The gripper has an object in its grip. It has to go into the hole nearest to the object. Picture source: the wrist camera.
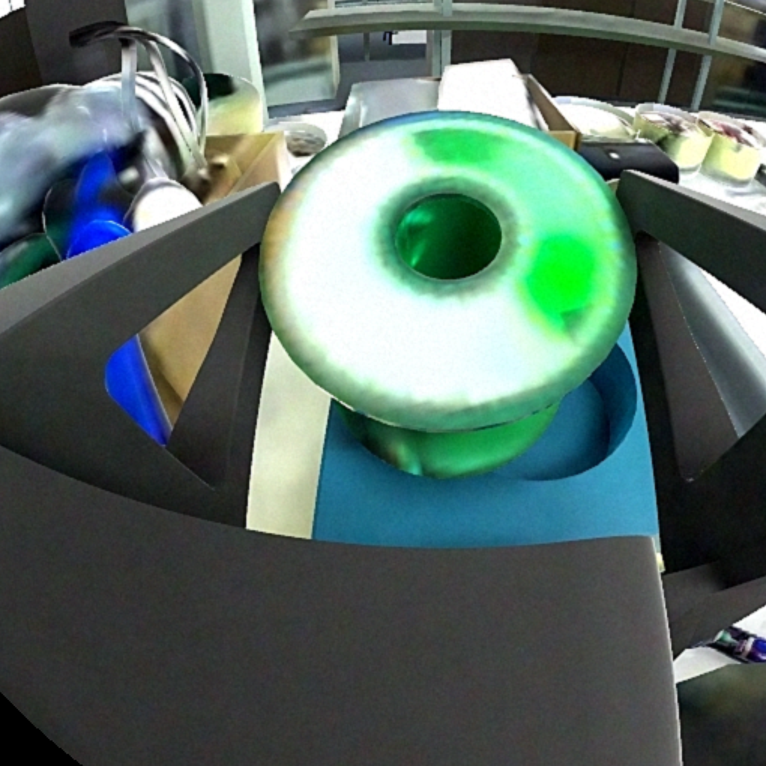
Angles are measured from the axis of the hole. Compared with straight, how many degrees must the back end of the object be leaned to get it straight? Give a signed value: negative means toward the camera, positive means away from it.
+16°
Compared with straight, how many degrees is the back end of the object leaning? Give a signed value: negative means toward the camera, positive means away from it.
-16°
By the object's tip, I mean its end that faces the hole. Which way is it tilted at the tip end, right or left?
left
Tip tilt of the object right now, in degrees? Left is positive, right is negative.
+3°
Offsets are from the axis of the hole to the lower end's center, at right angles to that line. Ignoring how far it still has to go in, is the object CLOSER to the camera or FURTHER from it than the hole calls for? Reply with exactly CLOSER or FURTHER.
CLOSER
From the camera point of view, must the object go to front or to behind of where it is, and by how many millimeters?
To behind, 7.2 mm
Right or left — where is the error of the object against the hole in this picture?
Left
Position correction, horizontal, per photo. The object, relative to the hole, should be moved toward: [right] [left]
Right
